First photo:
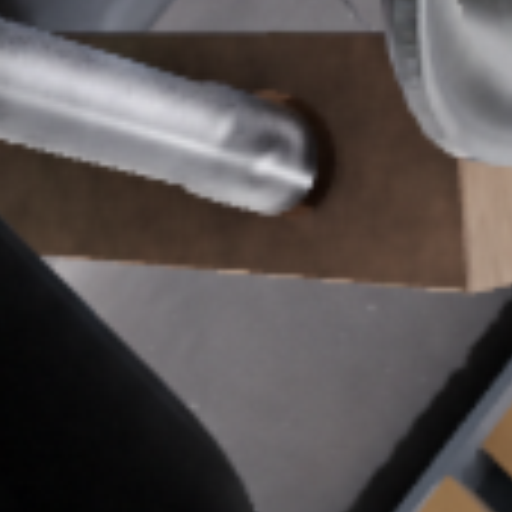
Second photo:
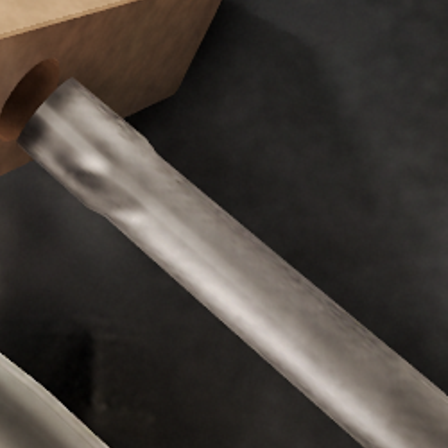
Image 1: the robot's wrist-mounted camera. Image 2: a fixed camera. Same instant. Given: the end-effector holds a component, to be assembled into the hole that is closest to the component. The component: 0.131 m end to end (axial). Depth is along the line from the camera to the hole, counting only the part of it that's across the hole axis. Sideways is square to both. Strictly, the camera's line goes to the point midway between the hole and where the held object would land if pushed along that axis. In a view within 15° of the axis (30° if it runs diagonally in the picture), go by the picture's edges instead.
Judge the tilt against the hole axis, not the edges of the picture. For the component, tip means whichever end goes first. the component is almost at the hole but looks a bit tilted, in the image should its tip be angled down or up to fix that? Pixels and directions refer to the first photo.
its tip should be angled up.

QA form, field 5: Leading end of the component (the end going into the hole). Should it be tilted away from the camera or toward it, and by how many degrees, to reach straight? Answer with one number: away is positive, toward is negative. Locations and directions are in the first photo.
6.8°
